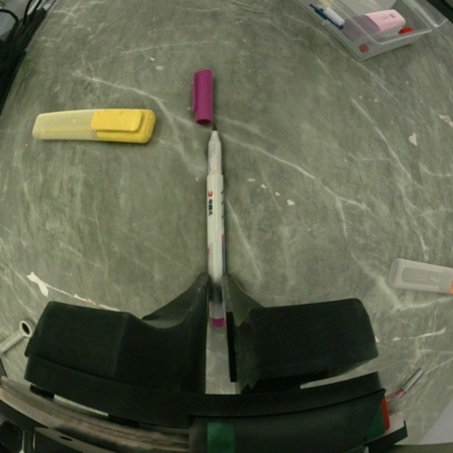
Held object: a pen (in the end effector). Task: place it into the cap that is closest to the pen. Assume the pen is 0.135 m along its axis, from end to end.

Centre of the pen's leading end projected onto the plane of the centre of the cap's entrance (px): (214, 121)
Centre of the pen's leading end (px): (214, 124)
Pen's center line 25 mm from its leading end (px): (214, 160)
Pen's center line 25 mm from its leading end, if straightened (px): (215, 160)
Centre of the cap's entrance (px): (203, 122)
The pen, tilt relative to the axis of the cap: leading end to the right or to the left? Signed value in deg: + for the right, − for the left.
+1
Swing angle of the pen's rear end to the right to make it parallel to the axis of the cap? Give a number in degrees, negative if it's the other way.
+1
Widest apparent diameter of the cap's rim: 14 px
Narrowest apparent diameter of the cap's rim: 5 px
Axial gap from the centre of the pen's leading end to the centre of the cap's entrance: 2 mm
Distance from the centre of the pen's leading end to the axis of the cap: 7 mm
